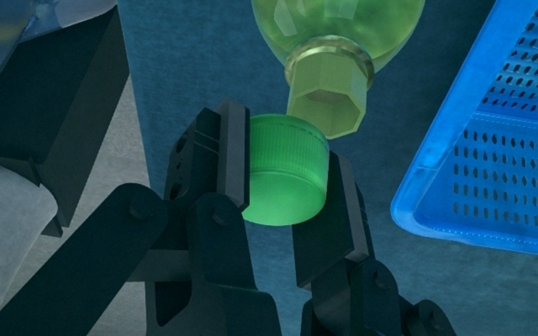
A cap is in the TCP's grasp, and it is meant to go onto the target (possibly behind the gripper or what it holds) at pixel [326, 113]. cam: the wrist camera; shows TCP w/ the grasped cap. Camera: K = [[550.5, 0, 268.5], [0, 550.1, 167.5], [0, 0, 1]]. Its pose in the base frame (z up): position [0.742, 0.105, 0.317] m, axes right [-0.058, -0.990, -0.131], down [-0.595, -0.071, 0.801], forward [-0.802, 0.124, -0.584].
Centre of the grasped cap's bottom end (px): (276, 148)
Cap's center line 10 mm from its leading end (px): (274, 175)
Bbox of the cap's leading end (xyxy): [224, 113, 329, 178]
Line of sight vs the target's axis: 48 degrees
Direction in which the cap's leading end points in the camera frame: [0.07, -0.81, 0.58]
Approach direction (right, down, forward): [0.13, -0.80, 0.58]
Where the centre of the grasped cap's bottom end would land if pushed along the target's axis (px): (283, 101)
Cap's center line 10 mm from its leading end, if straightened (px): (272, 175)
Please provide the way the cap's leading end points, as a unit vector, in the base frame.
[0.01, 0.06, -1.00]
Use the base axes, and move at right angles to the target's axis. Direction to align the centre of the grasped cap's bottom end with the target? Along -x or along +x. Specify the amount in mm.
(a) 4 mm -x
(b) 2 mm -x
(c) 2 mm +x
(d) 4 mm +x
a
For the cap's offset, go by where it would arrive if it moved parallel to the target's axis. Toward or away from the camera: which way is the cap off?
Toward the camera
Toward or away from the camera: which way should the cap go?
Away from the camera
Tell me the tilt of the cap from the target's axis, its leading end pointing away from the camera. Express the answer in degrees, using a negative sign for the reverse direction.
0
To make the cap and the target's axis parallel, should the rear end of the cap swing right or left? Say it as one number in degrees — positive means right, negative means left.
-3
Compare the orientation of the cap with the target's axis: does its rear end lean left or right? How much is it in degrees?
3 degrees right
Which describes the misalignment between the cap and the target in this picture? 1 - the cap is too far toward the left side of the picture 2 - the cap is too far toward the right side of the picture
1
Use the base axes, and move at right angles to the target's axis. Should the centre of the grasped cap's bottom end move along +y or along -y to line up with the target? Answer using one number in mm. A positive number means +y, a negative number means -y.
-13
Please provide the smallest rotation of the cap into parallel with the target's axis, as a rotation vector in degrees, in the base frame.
[-3, 0, 0]
